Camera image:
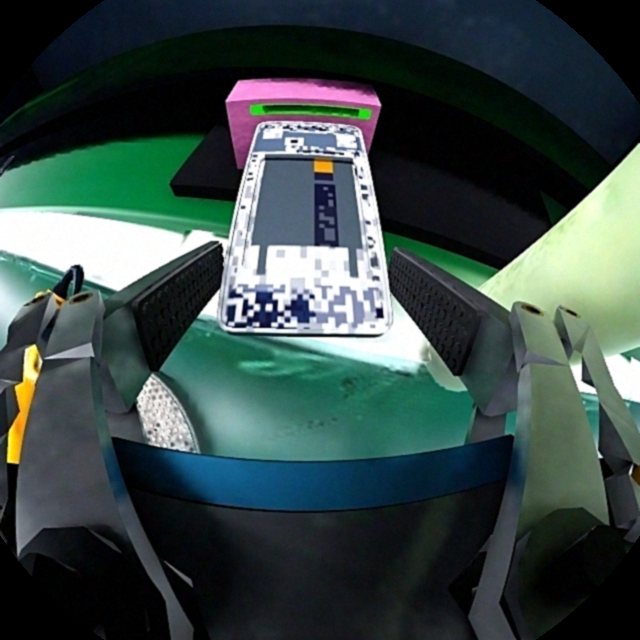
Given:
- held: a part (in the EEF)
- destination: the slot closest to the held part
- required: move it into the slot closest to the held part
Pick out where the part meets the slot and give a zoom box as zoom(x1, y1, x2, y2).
zoom(140, 30, 500, 390)
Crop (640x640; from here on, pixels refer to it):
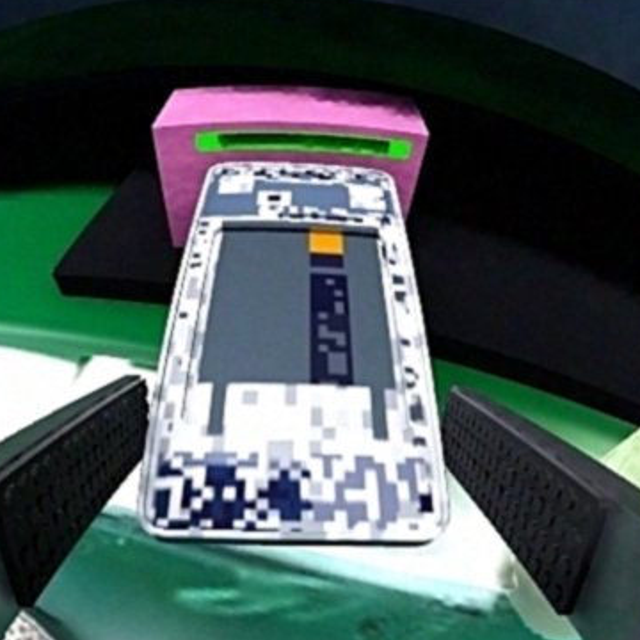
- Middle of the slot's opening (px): [303, 141]
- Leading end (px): [301, 169]
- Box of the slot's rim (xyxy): [217, 134, 390, 154]
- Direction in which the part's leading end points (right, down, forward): [-0.01, -0.95, 0.32]
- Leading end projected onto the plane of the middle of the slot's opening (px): [301, 147]
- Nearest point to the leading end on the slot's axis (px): [303, 162]
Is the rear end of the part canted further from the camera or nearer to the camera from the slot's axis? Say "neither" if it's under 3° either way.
neither
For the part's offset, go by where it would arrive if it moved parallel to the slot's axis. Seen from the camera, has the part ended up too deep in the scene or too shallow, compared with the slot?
Too deep
